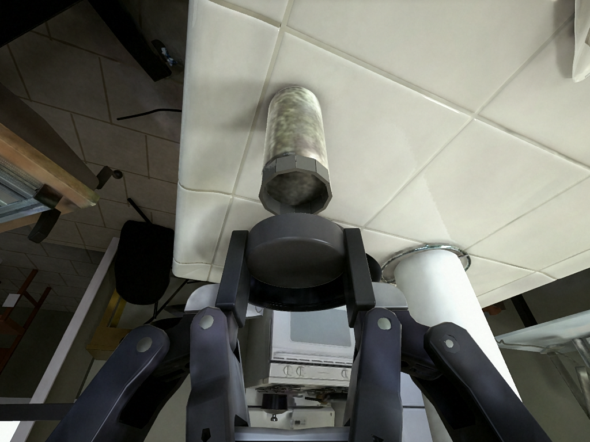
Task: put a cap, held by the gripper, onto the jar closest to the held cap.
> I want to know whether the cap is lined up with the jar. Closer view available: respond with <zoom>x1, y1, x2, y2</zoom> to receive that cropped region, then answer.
<zoom>210, 130, 370, 290</zoom>
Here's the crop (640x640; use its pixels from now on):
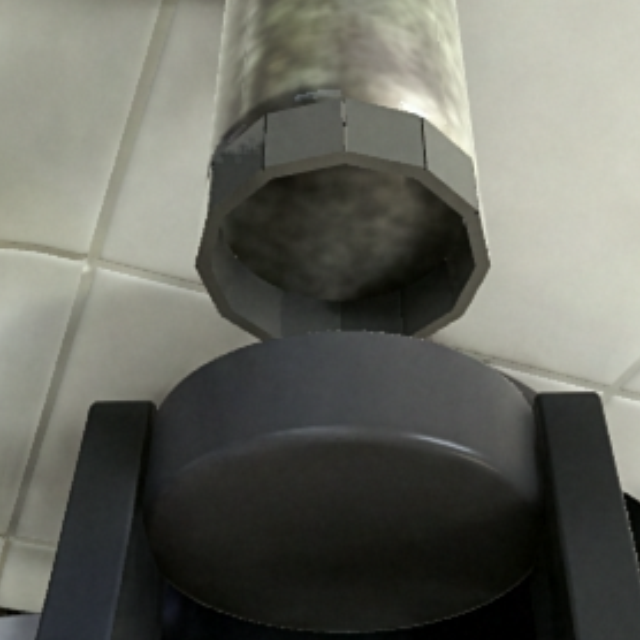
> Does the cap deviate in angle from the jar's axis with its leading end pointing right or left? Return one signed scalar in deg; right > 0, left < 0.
0
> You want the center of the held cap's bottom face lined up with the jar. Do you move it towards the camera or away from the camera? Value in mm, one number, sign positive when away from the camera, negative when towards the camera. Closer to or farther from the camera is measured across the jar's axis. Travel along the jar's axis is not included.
0
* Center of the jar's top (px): (342, 267)
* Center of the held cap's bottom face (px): (344, 451)
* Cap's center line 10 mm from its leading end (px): (345, 526)
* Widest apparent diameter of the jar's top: 293 px
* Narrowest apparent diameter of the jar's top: 205 px
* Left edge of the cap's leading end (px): (151, 452)
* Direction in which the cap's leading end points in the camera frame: [0.00, -0.79, 0.61]
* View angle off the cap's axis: 57°
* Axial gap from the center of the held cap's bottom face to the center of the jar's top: 29 mm
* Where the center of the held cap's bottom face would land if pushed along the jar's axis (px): (343, 268)
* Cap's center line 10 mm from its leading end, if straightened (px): (345, 526)
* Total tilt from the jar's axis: 0°
